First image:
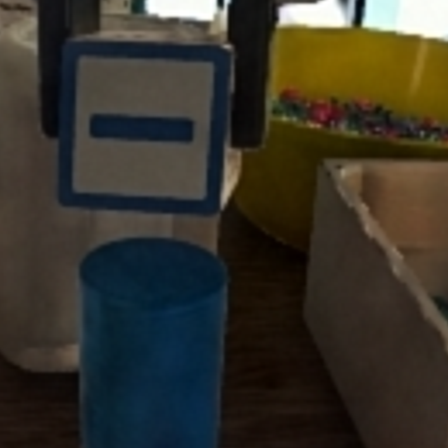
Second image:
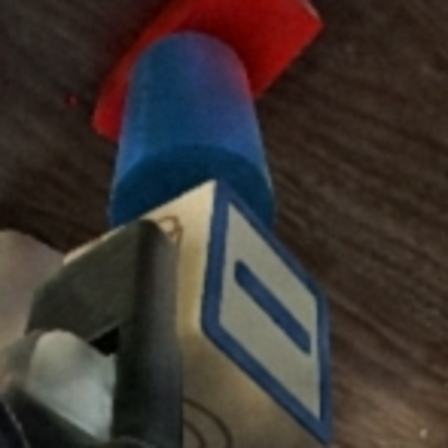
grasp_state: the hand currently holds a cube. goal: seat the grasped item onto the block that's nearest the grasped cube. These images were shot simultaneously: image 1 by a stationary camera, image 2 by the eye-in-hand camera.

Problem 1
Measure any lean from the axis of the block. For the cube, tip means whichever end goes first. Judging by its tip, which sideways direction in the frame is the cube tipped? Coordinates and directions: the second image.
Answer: Right
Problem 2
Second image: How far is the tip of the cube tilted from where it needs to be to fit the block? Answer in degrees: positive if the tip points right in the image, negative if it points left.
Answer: +6°
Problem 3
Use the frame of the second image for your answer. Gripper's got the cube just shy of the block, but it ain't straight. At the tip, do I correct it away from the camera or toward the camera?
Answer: Away
